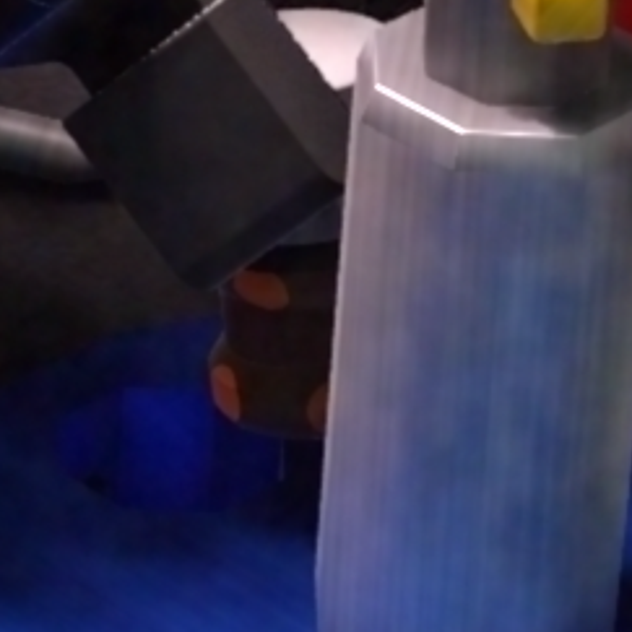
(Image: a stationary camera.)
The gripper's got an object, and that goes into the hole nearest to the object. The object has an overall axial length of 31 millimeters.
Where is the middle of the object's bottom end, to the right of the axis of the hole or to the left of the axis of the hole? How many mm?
right, 12 mm
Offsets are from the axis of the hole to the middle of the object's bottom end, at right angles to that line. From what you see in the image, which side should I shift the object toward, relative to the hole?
The left
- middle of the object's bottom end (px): (322, 398)
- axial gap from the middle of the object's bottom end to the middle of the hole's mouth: 6 mm
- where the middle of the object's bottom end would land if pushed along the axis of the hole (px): (317, 457)
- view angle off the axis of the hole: 58°
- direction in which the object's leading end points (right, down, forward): [0.08, 0.89, 0.45]
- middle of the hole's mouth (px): (171, 449)
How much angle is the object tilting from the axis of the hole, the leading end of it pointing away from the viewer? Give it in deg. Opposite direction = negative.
-6
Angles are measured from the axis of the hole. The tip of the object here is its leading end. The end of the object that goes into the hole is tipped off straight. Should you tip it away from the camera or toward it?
away
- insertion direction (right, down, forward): [-0.08, 0.83, 0.55]
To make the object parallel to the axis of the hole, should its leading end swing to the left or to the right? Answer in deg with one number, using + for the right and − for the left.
-9
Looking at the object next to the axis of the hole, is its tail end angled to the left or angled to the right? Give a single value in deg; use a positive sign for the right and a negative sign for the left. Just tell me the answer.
-9
